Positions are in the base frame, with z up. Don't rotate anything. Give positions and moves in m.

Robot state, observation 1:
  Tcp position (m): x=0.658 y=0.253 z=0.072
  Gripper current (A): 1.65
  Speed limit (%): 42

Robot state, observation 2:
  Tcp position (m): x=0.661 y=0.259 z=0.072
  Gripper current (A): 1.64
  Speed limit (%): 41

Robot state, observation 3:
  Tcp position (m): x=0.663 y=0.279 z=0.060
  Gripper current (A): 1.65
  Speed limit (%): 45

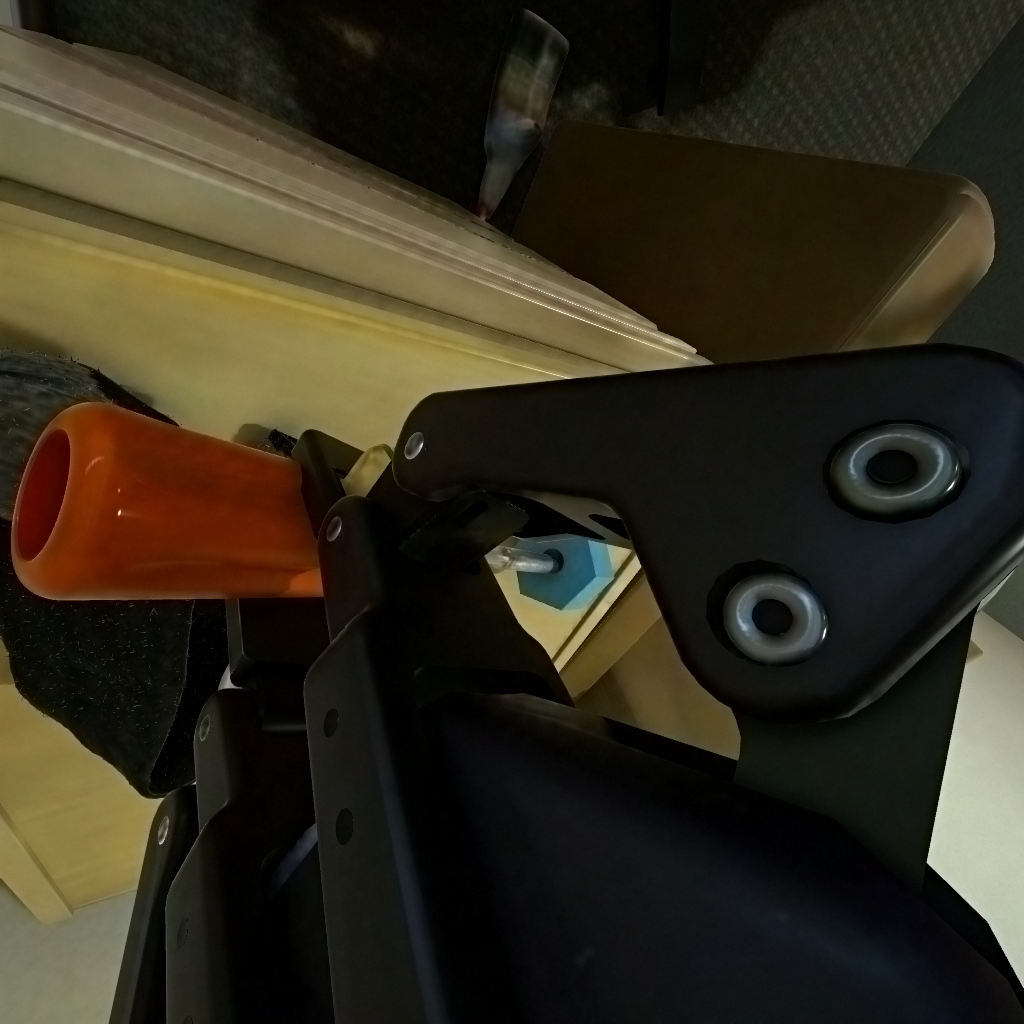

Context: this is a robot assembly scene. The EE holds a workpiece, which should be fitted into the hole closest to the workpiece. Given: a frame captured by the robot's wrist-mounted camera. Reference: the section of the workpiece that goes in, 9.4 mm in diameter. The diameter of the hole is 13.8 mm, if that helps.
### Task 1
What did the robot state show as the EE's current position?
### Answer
x=0.663 y=0.279 z=0.060
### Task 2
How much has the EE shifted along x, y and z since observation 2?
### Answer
x=0.002 y=0.020 z=-0.012
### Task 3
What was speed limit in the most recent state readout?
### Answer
45%
